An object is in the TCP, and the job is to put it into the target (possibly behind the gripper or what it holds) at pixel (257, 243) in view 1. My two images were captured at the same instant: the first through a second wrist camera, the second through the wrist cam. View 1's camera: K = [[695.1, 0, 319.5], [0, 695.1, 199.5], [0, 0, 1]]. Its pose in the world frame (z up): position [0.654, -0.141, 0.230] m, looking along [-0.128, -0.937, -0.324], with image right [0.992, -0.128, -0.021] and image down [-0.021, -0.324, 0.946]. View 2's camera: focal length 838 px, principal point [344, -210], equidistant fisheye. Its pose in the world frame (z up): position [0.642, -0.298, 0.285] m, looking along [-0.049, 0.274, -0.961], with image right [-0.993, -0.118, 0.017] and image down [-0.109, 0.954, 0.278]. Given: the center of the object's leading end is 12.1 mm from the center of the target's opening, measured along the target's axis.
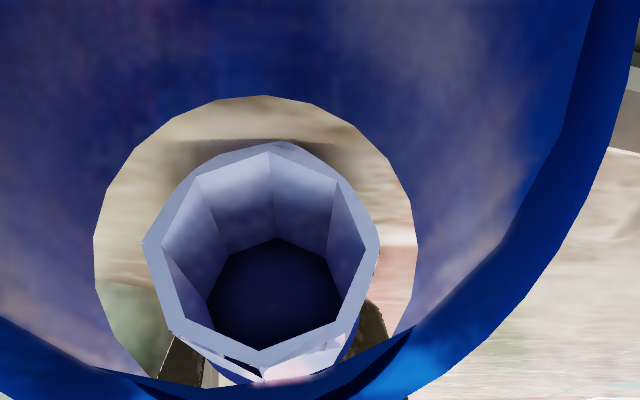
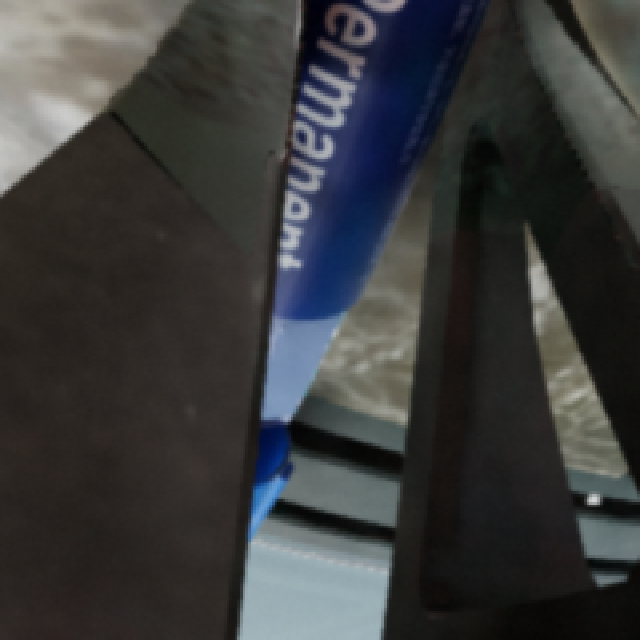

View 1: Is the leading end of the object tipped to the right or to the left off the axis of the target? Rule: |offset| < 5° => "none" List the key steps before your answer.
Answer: Leading end at [262, 247]
50 mm back along its center line: [279, 328]
If it were straight, that would be at [272, 321]
The difference has a component of 7.5 px to the right
At about 6.87 px/mm, that's 7.5 / 6.87 = 1.1 mm
Its tail end leans asin(1.1 / 50) = 1° that way, so its leading end points to the left
Answer: none
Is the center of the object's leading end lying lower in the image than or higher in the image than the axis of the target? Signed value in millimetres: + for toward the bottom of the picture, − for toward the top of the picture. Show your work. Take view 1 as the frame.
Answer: Leading end at [262, 247], target at [257, 243]
Gap along the axis ≈ 12.1 mm
Pushed straight in, it lands at [256, 203]
Its miss has a component of 39.4 px toward the top of the picture
Scale that way ≈ 16.16 px/mm
Offset = 39.4 / 16.16 = 2.4 mm
Answer: -2.4
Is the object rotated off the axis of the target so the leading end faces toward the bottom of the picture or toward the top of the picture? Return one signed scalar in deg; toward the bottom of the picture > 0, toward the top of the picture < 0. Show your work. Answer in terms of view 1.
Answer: Leading end at [262, 247]
50 mm back along its center line: [279, 328]
If it were straight, that would be at [272, 321]
The difference has a component of 6.9 px toward the bottom of the picture
At about 6.93 px/mm, that's 6.9 / 6.93 = 1.0 mm
Its tail end leans asin(1.0 / 50) = 1° that way, so its leading end points toward the top of the picture
Answer: -1
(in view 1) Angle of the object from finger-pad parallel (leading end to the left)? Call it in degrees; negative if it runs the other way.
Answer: 0
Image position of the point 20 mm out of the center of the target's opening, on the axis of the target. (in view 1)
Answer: [265, 294]
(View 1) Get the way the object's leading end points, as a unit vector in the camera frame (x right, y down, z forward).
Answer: [0.03, -0.30, -0.95]
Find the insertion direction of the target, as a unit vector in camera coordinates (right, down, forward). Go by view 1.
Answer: [0.05, -0.28, -0.96]
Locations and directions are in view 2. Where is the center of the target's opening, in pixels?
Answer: [222, 432]
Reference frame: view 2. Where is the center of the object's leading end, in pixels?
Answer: [243, 379]
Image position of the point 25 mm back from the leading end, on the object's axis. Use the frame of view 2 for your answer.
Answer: [284, 273]
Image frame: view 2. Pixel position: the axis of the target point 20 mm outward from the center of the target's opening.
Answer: [254, 362]
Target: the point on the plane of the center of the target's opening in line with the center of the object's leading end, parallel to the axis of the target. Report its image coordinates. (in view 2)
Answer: [225, 420]
